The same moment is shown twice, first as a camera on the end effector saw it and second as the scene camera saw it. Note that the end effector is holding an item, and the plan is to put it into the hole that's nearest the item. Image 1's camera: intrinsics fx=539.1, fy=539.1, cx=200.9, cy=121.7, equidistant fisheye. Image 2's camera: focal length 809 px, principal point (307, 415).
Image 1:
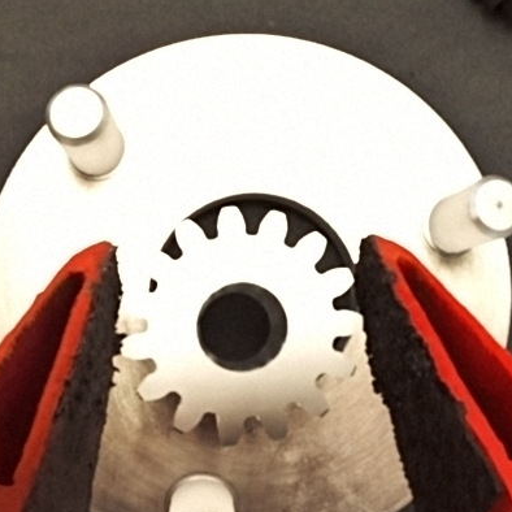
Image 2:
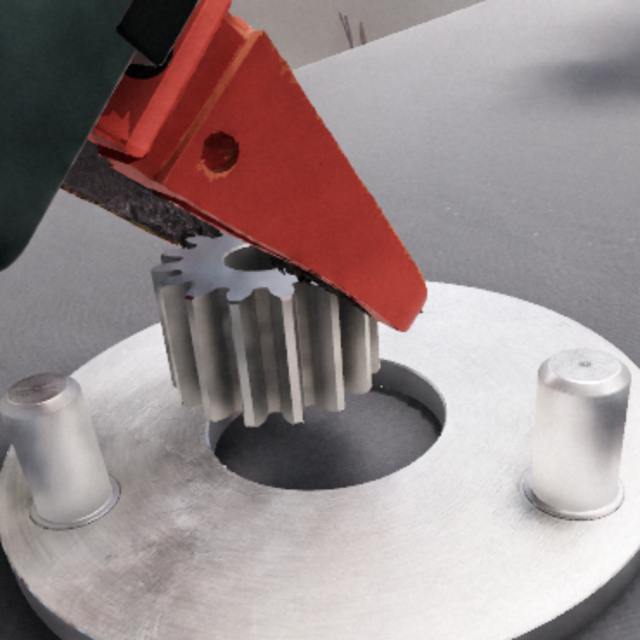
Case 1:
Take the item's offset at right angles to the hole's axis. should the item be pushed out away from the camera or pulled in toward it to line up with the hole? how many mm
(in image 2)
pulled in toward the camera, 0.8 mm
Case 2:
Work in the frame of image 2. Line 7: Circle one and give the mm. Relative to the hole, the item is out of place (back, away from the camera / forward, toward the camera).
Back, away from the camera, 0.8 mm
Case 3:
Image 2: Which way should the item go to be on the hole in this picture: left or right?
right
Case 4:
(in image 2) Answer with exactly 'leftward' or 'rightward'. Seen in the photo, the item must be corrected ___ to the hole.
rightward
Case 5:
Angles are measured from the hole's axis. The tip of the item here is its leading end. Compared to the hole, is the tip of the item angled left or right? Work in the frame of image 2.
Left.
